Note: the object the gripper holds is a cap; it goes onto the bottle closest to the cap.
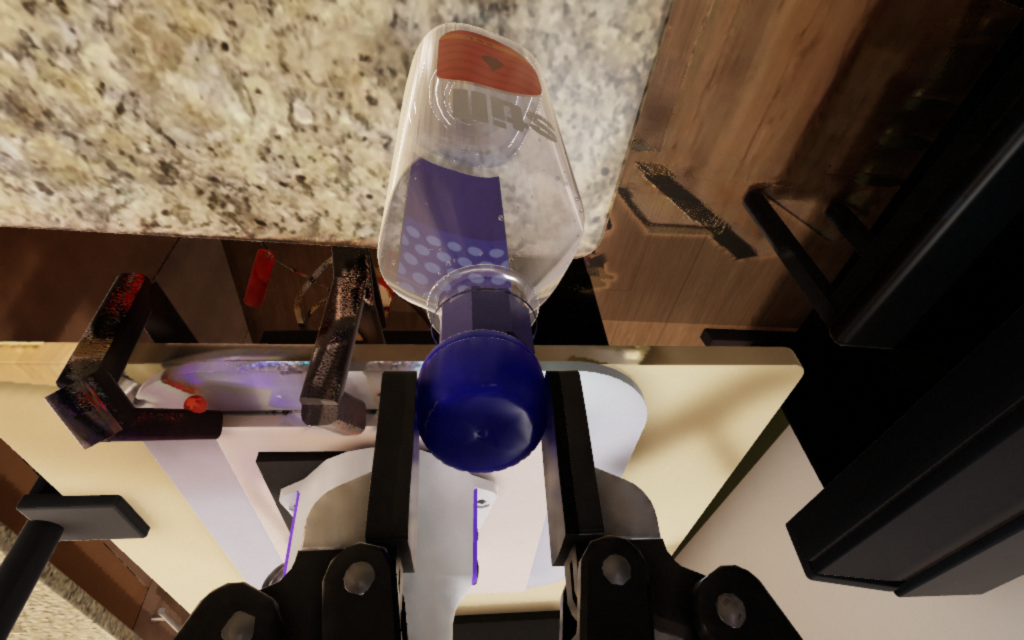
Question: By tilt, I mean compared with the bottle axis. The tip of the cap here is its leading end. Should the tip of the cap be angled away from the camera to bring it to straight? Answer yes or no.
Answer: no

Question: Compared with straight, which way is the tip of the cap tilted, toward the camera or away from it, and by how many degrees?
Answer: Away from the camera, 14.3°

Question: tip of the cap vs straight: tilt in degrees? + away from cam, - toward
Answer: +14.3°

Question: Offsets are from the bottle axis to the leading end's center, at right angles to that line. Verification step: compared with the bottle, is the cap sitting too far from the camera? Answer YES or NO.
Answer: NO

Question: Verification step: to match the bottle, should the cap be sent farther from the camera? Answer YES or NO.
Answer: YES

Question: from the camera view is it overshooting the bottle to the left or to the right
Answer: to the left

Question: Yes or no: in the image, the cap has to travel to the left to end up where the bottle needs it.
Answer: No

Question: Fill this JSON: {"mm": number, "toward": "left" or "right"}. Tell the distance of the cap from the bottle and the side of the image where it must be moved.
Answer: {"mm": 1.6, "toward": "right"}
